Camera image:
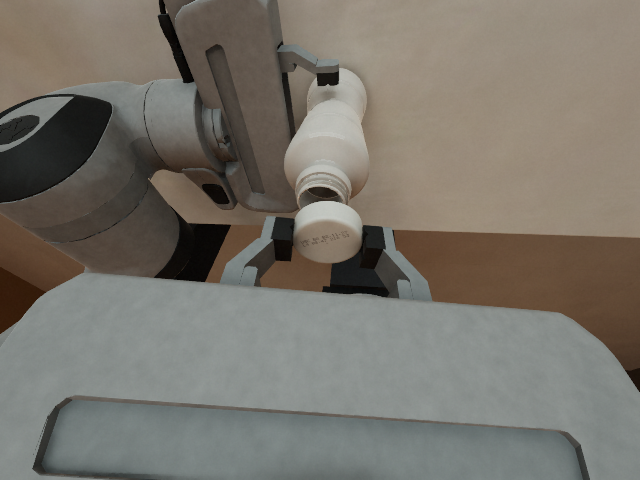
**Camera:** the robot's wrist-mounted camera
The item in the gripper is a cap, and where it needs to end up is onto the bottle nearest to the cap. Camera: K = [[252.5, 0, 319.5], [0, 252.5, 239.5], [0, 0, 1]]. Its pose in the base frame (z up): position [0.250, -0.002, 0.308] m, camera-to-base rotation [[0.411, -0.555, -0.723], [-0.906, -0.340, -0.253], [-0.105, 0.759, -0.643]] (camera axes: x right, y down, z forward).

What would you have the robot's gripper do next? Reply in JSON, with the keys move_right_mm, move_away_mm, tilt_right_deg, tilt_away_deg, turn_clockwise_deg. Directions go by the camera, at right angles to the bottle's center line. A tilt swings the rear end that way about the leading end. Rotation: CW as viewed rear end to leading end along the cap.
{"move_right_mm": -6.0, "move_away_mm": 11.3, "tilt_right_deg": -3, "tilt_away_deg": 1, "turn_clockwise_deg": 0}
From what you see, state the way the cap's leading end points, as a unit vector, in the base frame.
[-0.04, 0.04, -1.00]
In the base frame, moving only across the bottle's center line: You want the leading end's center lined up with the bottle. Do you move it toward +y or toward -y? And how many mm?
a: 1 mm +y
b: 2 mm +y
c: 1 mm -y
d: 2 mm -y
b
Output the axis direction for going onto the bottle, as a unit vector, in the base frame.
[0.00, 0.00, -1.00]
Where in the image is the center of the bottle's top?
x=320, y=205
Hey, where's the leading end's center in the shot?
x=327, y=226
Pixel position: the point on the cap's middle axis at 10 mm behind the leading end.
x=327, y=239
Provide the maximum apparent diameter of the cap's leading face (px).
68
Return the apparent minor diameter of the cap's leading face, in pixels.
48
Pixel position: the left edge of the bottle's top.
x=296, y=201
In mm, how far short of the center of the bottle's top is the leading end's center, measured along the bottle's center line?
30 mm
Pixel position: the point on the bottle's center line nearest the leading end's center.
x=315, y=238
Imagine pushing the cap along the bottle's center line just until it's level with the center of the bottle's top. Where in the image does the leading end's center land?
x=331, y=193
